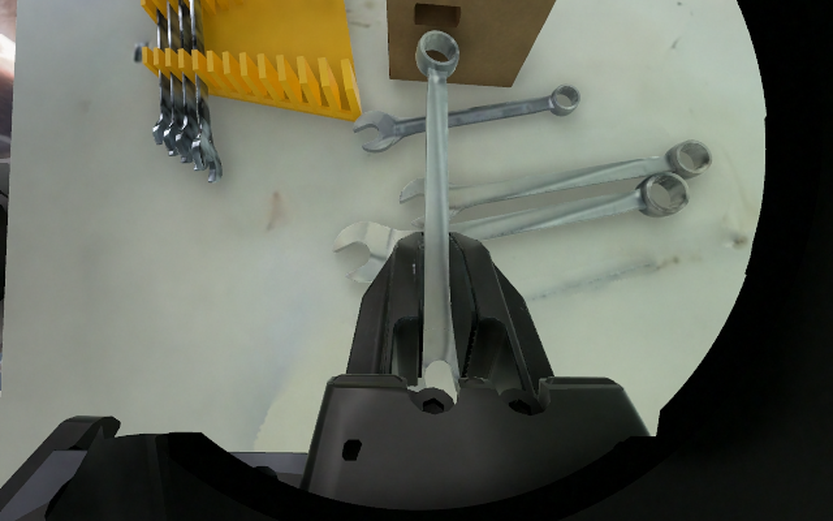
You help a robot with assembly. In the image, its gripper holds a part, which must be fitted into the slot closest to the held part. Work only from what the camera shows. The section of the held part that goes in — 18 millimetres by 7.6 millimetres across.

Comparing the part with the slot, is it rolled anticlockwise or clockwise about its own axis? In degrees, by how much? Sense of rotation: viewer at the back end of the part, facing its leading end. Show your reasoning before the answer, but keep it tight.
Across its leading end, its midline runs from [426, 35] to [448, 40]
Matched to the slot, that would run from [425, 37] to [448, 39]
So it's rolled about 8° clockwise
=> 8° clockwise
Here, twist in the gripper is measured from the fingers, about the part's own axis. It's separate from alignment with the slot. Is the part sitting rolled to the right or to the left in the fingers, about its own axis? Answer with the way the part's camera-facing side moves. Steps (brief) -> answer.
Across its leading end, its midline runs from [426, 35] to [448, 40]
Square in the fingers, that would run from [425, 37] to [449, 38]
So it's rolled about 11° to the right
=> Right
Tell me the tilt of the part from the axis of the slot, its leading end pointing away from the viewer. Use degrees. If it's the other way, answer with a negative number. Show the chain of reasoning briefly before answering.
Leading end at [437, 38]
50 mm back along its center line: [436, 143]
If it were straight, that would be at [435, 146]
The difference has a component of 3.0 px toward the viewer
At about 1.39 px/mm, that's 3.0 / 1.39 = 2.2 mm
Its back end leans asin(2.2 / 50) = 3° that way, so its leading end points away from the viewer
=> 3
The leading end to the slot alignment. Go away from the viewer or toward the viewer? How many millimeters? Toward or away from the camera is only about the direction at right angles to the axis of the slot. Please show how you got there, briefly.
Leading end at [437, 38], slot at [436, 15]
Gap along the axis ≈ 3.9 mm
Pushed straight in, it lands at [437, 30]
Its miss has a component of 14.3 px away from the viewer
Scale that way ≈ 2.32 px/mm
Offset = 14.3 / 2.32 = 6.2 mm
=> 6.2 mm toward
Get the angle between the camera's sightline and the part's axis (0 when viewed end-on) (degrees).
41
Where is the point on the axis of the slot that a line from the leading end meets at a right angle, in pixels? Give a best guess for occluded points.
[436, 24]
